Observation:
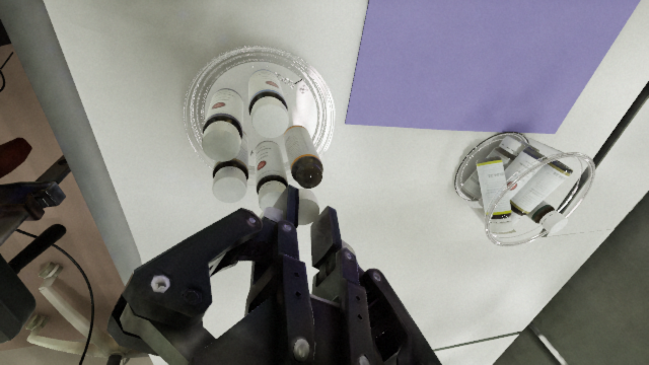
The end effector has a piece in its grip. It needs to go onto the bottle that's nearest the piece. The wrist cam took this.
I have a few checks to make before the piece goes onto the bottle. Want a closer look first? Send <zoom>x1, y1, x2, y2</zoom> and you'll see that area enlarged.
<zoom>240, 140, 350, 250</zoom>
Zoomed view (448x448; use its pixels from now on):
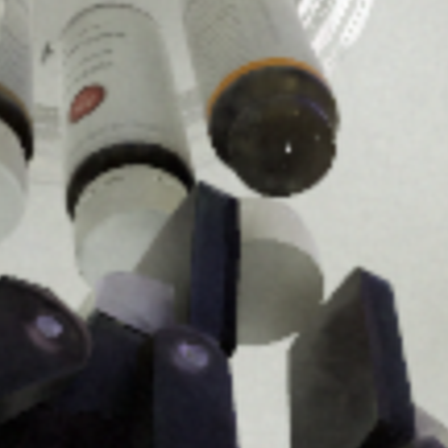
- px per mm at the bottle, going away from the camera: 4.7
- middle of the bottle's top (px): (284, 155)
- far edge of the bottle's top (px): (295, 195)
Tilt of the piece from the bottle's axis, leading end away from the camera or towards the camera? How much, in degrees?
5 degrees away
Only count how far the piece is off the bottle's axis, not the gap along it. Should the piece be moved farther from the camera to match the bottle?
No
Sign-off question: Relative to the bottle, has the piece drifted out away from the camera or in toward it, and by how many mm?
Out away from the camera, 6.3 mm
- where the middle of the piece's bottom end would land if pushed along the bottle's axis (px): (236, 199)
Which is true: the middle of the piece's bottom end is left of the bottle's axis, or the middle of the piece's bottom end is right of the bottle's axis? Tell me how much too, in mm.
10.2 mm left
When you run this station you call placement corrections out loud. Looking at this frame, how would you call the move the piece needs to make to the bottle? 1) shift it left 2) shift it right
2
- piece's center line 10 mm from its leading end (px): (256, 282)
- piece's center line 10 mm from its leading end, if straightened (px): (258, 285)
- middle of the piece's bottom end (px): (249, 247)
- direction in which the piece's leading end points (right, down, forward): [-0.19, -0.50, 0.85]
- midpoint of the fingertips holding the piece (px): (262, 269)
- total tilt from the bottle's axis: 5 degrees
